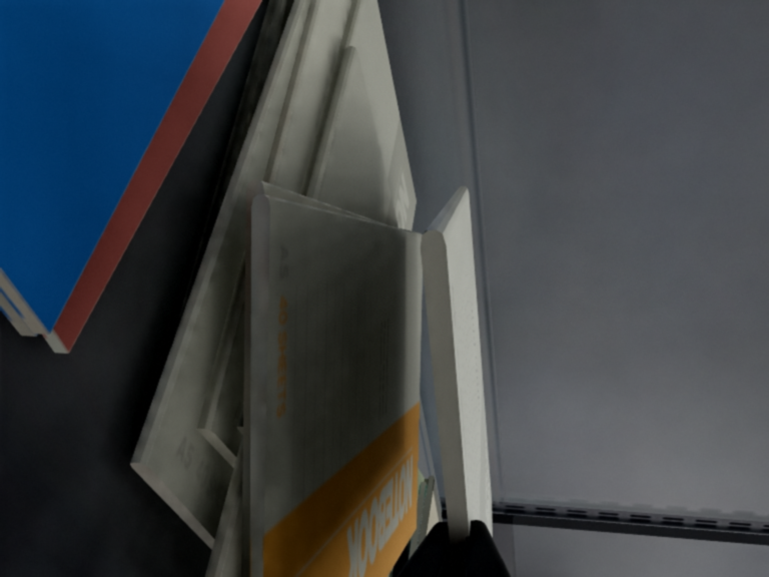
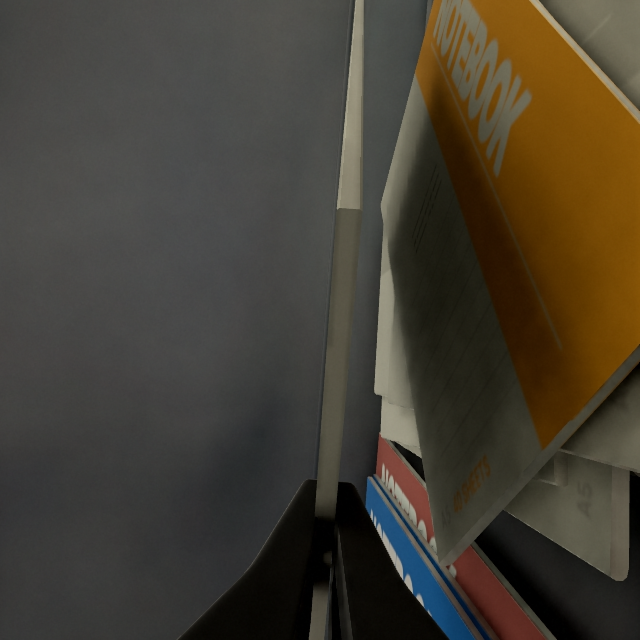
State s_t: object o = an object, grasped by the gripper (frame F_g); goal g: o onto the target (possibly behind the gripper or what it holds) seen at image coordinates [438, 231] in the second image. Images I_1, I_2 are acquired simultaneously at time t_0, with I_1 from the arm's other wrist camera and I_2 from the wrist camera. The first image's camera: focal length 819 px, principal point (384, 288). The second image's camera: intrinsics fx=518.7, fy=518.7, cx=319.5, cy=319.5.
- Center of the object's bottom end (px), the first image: (466, 424)
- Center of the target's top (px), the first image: (370, 395)
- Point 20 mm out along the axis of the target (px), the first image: (427, 398)
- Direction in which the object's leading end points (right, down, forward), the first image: [-0.99, 0.09, 0.14]
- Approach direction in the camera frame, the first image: [-0.97, -0.02, 0.22]
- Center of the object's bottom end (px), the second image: (346, 261)
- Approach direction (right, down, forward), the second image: [0.99, 0.07, 0.10]
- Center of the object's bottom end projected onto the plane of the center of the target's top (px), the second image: (454, 269)
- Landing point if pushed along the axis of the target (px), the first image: (351, 418)
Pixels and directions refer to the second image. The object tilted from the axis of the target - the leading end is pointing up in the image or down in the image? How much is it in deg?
Up, 1 deg
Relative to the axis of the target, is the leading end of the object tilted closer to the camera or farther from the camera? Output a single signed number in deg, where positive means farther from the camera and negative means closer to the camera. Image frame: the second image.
-8
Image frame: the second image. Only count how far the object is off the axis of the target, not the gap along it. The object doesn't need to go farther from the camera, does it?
Yes, it does.
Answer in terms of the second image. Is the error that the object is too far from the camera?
No
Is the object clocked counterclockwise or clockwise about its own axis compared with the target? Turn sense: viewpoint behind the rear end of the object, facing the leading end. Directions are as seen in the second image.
Counterclockwise
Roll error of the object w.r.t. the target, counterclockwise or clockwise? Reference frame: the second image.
Counterclockwise
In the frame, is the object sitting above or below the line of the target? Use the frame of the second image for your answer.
Below
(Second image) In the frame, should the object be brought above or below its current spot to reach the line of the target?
Above
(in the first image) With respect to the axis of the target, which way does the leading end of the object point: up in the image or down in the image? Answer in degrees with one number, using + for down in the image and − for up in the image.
7
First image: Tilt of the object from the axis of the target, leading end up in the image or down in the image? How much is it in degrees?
Down, 7 deg
